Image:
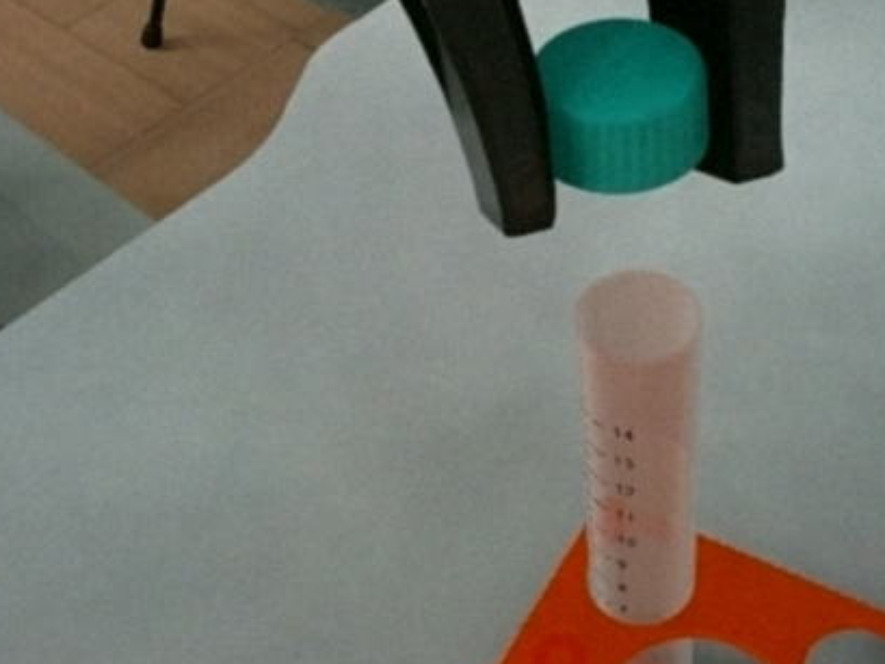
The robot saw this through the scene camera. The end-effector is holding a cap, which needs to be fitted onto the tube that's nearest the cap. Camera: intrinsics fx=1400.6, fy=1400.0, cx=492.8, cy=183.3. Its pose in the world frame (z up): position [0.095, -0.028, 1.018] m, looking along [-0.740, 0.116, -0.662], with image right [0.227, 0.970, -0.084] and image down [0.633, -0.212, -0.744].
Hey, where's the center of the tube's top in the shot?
[637, 316]

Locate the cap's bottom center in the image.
[618, 136]

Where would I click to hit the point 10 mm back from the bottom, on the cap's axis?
[617, 68]

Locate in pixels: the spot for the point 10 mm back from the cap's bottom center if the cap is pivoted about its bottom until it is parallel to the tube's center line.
[616, 69]

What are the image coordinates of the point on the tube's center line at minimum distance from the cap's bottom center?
[634, 159]

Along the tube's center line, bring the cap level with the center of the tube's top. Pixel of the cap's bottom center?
[623, 292]

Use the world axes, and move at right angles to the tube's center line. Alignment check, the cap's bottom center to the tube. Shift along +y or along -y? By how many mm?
0.5 mm +y

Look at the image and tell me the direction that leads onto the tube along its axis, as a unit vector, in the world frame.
[0.00, 0.00, -1.00]

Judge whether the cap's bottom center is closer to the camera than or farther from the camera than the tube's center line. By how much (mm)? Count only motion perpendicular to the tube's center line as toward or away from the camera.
4.2 mm farther

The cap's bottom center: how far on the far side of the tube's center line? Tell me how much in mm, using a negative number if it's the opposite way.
4.2

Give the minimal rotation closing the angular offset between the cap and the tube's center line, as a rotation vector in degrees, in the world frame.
[1, 1, 0]

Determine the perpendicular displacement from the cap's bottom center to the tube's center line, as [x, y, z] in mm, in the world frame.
[4.6, 0.5, 0.0]

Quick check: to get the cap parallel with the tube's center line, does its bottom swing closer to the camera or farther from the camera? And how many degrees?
1° farther
